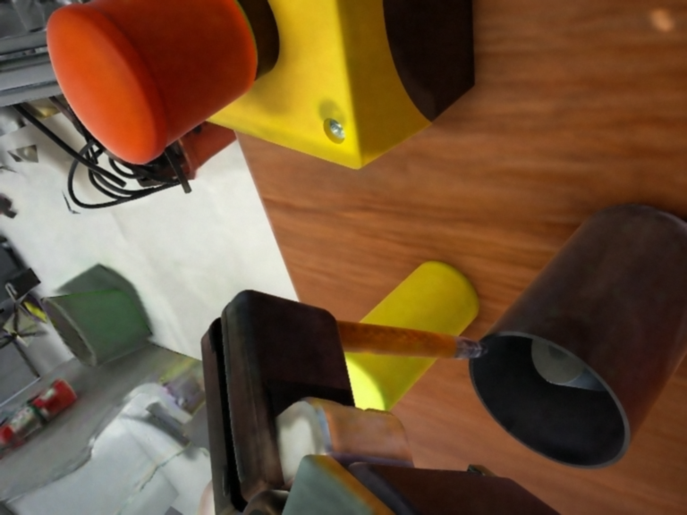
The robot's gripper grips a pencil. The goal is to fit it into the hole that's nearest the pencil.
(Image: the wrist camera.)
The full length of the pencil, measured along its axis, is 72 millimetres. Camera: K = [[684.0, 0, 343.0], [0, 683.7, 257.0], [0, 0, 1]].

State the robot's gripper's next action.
Tilt the pencil's back end 3° toward the top of the picture and 6° to the far side, pivoting on its leading end. Shift the pencil 4.2 mm toward the top of the picture and 4.8 mm to the near side. Then push it straight in.
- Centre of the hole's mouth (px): (559, 347)
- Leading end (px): (482, 349)
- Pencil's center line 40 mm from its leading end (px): (360, 338)
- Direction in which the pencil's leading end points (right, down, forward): [0.77, 0.15, 0.62]
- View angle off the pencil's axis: 39°
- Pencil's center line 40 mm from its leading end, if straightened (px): (351, 326)
